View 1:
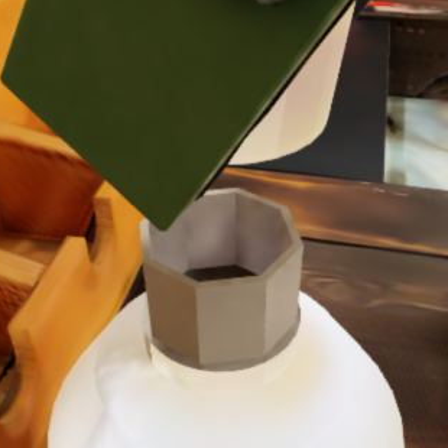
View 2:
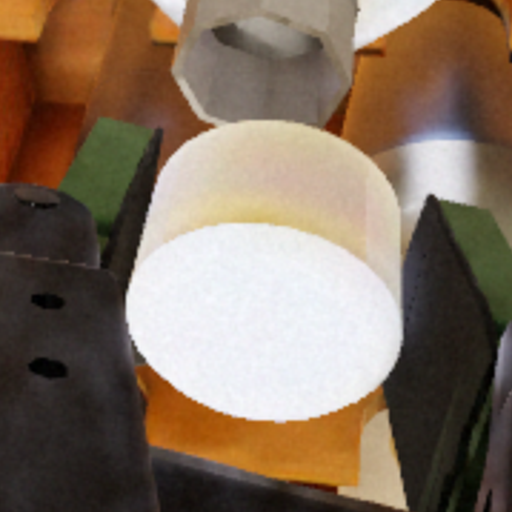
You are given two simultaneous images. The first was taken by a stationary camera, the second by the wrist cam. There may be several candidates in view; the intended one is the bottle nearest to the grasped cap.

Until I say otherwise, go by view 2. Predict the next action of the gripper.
Tilt the grasped cap's back end 7 degrees to the far side, pivoting on its leading end. Move the grasped cap 4.4 mm left. Then slide it straight on.
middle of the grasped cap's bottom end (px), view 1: (203, 97)
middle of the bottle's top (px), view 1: (218, 233)
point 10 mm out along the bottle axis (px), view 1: (217, 181)
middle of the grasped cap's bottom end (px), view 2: (275, 217)
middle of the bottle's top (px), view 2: (260, 77)
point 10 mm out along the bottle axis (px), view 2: (254, 125)
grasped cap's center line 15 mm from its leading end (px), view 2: (264, 304)
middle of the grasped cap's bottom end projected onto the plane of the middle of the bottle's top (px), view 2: (289, 82)
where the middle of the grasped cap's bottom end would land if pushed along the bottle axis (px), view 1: (208, 249)

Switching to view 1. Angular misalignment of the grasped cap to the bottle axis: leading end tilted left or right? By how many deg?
7 degrees left

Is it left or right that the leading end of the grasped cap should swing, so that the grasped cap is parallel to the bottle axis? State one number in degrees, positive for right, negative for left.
+7
